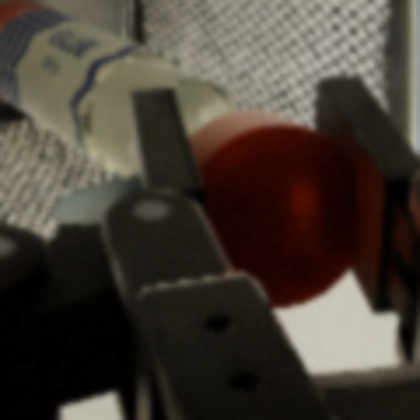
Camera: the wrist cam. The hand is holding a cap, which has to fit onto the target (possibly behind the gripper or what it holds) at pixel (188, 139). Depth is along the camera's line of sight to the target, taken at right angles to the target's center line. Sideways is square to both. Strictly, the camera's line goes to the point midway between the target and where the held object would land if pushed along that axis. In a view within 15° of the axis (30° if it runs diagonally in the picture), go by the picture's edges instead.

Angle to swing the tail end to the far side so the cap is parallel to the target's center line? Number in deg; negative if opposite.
23.3
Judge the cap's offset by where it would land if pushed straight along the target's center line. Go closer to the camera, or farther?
Farther.
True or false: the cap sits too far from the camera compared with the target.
False
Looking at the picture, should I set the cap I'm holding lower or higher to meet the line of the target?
higher
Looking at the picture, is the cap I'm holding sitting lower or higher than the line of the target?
lower
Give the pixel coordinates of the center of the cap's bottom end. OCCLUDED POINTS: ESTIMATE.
(249, 192)
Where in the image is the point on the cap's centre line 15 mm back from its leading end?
(267, 208)
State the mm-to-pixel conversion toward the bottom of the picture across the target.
5.3
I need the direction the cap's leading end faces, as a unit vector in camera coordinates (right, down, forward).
[-0.01, 0.04, 1.00]
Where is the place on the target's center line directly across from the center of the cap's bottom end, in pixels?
(273, 184)
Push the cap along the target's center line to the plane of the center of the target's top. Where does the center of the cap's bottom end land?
(166, 146)
